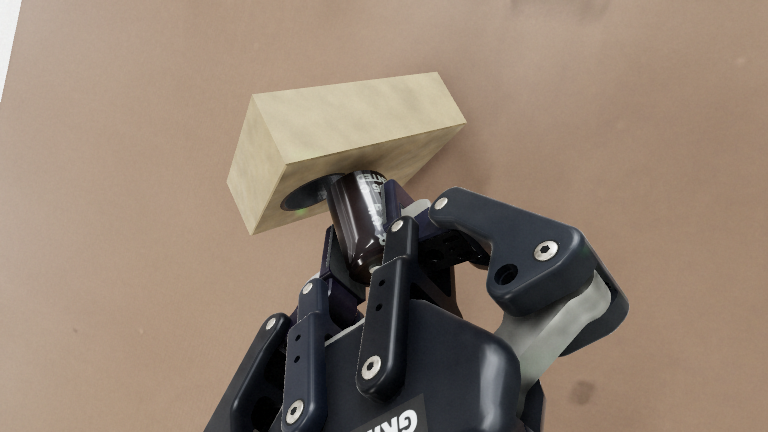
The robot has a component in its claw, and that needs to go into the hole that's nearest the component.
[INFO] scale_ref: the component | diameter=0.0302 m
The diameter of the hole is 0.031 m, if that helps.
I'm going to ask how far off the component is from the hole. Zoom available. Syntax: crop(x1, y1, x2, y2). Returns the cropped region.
crop(270, 120, 460, 310)
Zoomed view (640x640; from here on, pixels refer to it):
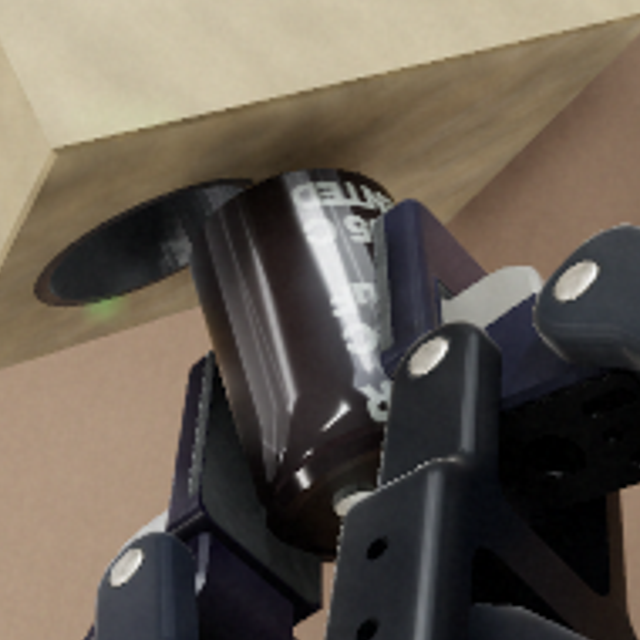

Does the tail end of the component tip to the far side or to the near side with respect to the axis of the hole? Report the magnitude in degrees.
near side, 23°

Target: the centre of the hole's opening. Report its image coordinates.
(152, 244)

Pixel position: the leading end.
(293, 239)

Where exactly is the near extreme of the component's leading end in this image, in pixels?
(271, 171)

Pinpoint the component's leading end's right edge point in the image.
(394, 201)

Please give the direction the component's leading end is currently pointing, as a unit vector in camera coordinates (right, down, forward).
[-0.30, -0.77, 0.56]

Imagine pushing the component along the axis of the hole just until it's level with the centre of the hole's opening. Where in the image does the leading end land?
(267, 187)
